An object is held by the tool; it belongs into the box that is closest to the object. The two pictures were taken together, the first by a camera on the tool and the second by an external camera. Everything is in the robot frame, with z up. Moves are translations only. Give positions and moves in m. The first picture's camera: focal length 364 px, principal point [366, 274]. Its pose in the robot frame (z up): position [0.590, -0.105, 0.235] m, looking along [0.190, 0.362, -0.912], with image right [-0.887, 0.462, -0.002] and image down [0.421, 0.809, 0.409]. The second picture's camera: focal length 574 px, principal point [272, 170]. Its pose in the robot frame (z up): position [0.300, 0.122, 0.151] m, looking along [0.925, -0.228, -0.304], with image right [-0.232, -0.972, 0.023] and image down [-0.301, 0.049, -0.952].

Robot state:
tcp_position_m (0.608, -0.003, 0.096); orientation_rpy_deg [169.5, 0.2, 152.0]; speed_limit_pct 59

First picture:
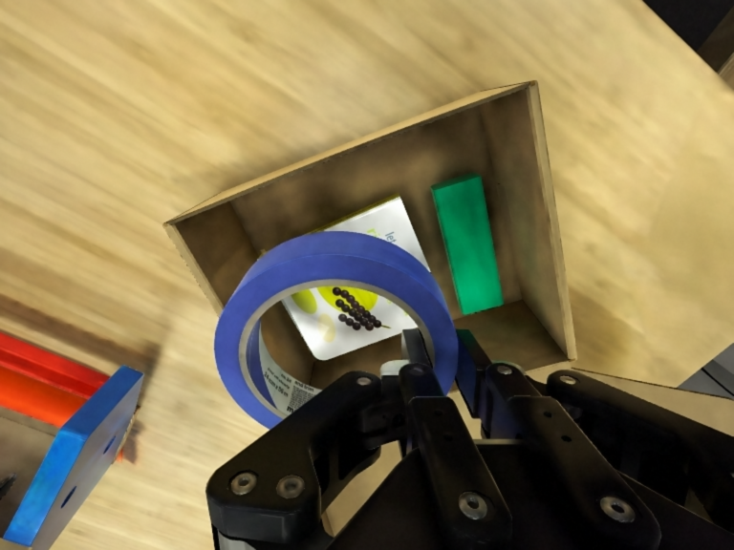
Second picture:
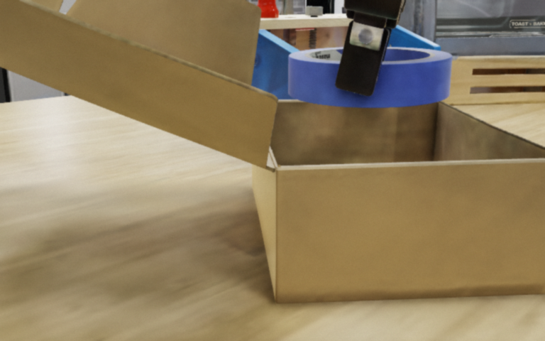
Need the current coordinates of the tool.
(0.608, -0.003, 0.096)

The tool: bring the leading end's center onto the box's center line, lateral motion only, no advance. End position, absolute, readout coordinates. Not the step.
(0.583, 0.002, 0.096)
